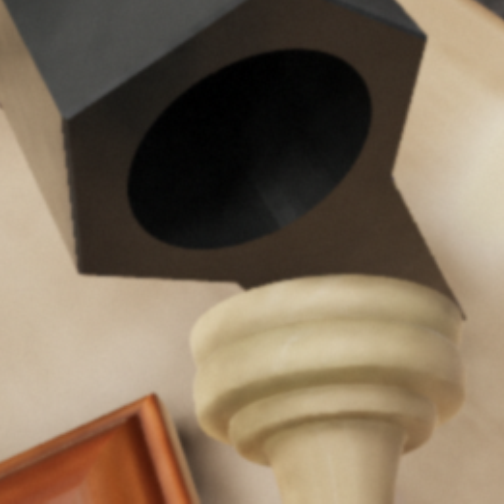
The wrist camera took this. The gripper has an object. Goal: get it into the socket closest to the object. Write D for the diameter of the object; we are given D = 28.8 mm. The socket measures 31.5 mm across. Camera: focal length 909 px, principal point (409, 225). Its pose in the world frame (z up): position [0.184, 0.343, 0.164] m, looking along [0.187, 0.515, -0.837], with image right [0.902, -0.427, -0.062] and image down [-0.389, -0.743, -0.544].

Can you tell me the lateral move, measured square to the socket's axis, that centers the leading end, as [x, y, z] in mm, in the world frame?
[3.5, 0.4, 2.0]

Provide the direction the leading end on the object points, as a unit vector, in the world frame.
[0.33, 0.94, 0.06]

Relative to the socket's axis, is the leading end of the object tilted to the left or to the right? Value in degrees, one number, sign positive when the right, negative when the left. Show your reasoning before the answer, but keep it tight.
Leading end at (328, 332)
10 mm back along its center line: (334, 423)
If it were straight, that would be at (374, 407)
The difference has a component of 42.7 px to the left
At about 9.95 px/mm, that's 42.7 / 9.95 = 4.3 mm
Its tail end leans asin(4.3 / 10) = 25° that way, so its leading end points to the right
Final answer: 25

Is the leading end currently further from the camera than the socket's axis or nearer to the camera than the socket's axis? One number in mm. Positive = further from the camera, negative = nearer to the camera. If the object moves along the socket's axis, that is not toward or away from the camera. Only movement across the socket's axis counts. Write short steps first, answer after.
Leading end at (328, 332), socket at (257, 157)
Gap along the axis ≈ 24.2 mm
Pushed straight in, it lands at (234, 180)
Its miss has a component of 7.6 px further from the camera
Scale that way ≈ 5.23 px/mm
Offset = 7.6 / 5.23 = 1.5 mm
Final answer: 1.5

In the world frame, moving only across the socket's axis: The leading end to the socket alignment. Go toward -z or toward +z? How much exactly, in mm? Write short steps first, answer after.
Move to the right ≈ 3.8 mm, along [0.99, 0.10, 0.14]
Move further from the camera ≈ -1.5 mm, along [0.14, 0.01, -0.99]
z: 3.8 × 0.14 + -1.5 × -0.99 = 2.0 mm
Final answer: 2.0 mm +z

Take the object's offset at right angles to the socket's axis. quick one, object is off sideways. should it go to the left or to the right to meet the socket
to the right

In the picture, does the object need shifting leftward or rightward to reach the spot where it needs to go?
It needs shifting rightward.

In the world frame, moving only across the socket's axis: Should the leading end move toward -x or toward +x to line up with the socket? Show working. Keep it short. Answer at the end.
Move to the right ≈ 3.8 mm, along [0.99, 0.10, 0.14]
Move further from the camera ≈ -1.5 mm, along [0.14, 0.01, -0.99]
x: 3.8 × 0.99 + -1.5 × 0.14 = 3.6 mm
Final answer: +x
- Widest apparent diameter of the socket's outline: 267 px
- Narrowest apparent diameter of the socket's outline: 169 px
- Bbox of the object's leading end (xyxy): [190, 270, 461, 381]
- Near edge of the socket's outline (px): (208, 75)
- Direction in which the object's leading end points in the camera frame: [-0.11, -0.86, 0.49]
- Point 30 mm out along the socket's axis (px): (382, 350)
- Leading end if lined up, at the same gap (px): (355, 307)
